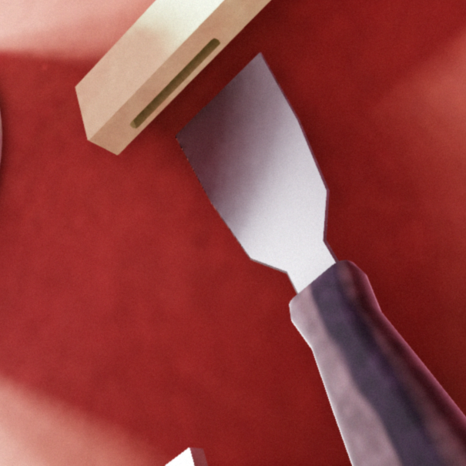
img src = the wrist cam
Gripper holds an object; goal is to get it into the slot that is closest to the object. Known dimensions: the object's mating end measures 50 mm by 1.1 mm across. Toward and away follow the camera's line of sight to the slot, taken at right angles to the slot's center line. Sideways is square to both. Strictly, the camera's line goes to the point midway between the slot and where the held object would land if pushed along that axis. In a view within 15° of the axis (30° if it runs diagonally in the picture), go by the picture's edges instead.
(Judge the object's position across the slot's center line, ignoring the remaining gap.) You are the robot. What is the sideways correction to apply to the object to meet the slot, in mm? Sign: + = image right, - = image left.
-13.7 mm
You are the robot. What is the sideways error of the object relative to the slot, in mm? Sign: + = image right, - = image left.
+13.7 mm
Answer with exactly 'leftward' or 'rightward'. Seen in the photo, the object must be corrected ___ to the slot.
leftward
